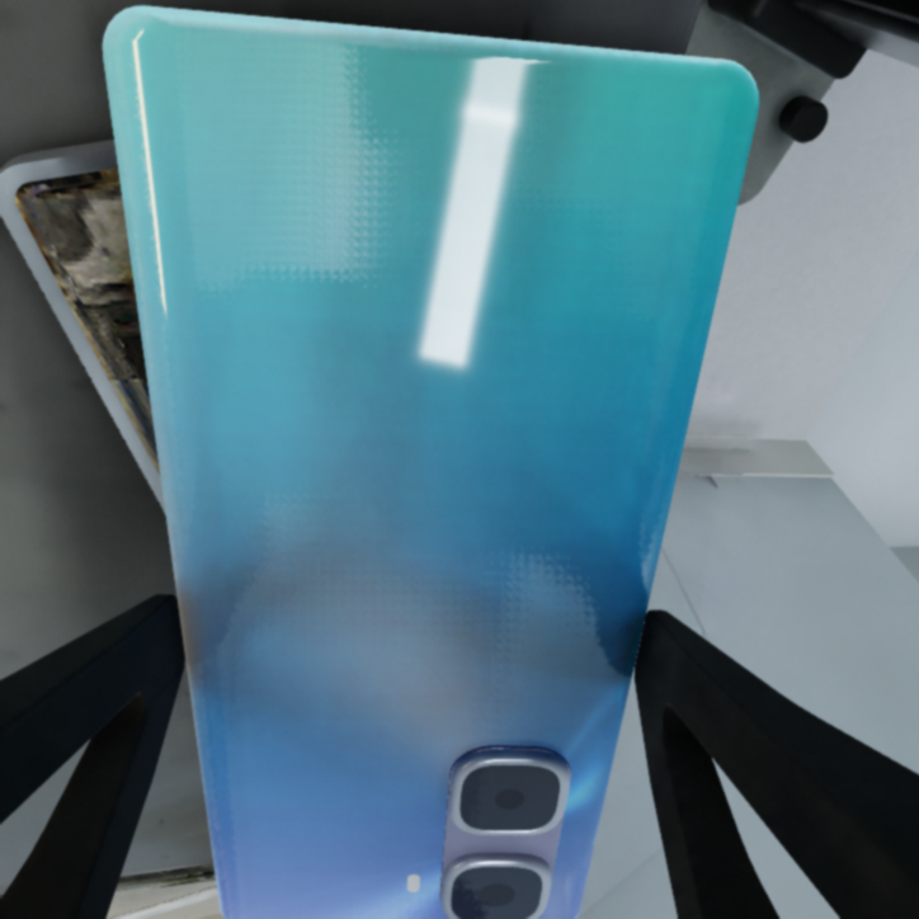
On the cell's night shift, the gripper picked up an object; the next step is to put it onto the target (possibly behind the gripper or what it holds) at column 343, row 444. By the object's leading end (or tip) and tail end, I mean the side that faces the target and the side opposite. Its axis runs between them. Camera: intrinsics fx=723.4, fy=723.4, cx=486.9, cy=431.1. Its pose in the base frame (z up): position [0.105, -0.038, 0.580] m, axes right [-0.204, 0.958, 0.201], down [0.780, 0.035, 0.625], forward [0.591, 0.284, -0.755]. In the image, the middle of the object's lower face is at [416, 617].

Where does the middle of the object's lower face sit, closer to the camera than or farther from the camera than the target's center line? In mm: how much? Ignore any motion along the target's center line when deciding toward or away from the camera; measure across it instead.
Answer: Farther, 12 mm
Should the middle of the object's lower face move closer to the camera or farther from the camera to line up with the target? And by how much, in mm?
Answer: Closer, 12 mm
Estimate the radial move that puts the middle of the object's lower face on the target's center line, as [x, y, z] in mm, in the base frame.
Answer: [-10.1, -10.6, 0.0]
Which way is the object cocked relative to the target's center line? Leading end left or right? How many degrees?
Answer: Right, 9°
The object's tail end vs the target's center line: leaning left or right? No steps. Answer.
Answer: Left
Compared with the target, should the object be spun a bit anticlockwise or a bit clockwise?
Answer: anticlockwise
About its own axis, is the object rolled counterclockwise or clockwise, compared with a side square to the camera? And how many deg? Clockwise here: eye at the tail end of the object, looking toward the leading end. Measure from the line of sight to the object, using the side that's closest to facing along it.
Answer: Counterclockwise, 1°
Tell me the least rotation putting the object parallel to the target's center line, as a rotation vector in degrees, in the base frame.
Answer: [-12, 11, 0]
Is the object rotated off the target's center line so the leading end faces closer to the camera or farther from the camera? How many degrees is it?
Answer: Farther, 13°
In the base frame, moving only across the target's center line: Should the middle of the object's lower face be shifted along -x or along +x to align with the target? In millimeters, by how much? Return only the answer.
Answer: -x, 10 mm
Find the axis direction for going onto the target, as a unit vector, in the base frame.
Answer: [0.00, 0.00, -1.00]
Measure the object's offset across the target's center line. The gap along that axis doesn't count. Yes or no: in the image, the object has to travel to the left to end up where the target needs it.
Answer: Yes
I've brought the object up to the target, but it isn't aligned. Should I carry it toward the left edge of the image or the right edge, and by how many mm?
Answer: The left edge, 8 mm
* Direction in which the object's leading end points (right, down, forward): [-0.04, -0.44, 0.90]
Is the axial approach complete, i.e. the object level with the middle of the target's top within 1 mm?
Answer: No
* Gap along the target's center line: 30 mm
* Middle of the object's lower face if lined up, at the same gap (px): [354, 575]
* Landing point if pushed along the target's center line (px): [396, 487]
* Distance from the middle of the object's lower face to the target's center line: 15 mm
